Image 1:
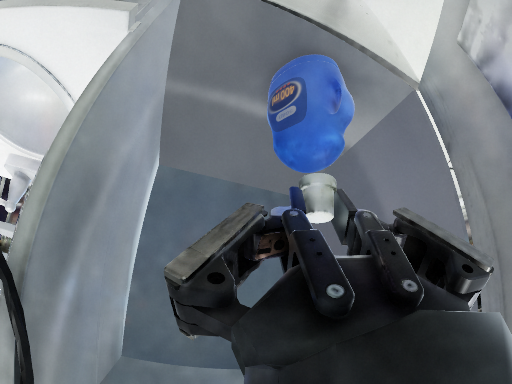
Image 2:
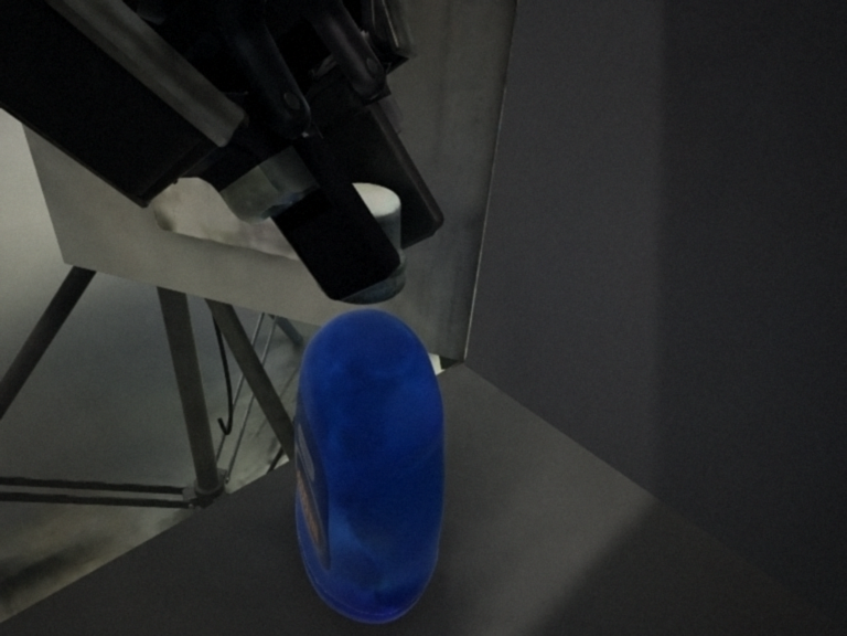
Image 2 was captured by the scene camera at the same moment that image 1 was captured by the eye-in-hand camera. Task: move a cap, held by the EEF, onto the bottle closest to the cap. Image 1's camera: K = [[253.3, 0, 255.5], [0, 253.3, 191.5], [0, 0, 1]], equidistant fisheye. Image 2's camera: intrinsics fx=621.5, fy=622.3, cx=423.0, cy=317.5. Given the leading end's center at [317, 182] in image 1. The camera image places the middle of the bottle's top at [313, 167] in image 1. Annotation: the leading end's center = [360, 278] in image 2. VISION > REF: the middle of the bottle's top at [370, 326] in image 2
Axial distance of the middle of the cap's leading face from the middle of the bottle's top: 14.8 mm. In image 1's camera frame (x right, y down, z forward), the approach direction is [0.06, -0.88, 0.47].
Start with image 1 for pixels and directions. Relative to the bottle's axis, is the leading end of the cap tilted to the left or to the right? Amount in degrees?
1° right
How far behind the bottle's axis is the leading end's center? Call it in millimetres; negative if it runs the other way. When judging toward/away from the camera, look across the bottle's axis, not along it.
-4
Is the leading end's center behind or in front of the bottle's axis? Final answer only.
In front
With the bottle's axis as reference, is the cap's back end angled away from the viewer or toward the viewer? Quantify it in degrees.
1° away
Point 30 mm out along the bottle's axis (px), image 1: [315, 206]
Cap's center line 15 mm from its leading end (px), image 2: [362, 232]
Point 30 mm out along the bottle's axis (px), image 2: [373, 236]
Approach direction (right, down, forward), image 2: [-0.08, 0.80, 0.59]
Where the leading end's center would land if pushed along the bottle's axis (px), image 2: [359, 320]
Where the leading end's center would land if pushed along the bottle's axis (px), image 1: [315, 163]
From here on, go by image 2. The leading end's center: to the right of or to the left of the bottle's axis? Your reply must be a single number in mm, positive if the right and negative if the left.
-3
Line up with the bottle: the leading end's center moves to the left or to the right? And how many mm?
3 mm right
